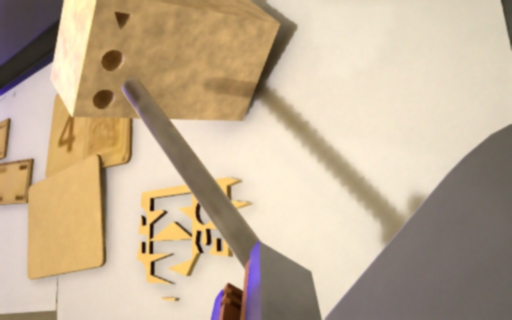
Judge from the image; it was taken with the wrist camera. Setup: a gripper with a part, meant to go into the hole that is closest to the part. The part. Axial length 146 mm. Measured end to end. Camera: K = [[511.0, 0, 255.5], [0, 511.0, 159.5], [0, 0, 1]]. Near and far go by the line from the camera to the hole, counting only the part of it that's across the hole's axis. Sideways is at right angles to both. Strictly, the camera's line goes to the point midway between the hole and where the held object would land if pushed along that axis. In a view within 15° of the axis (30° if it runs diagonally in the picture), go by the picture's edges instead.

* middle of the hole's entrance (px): [113, 60]
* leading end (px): [131, 86]
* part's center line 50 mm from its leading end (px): [189, 166]
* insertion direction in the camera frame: [-0.52, -0.58, 0.63]
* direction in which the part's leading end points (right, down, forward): [-0.51, -0.60, 0.62]
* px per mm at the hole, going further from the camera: 2.3
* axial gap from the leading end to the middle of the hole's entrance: 12 mm
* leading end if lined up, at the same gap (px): [124, 75]
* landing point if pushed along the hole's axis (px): [120, 71]
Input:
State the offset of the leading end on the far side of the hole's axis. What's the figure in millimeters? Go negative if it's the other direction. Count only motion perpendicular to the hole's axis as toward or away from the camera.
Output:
6
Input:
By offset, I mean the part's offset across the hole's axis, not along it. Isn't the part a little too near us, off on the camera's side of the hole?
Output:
No
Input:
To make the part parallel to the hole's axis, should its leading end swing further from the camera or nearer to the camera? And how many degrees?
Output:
further, 1°
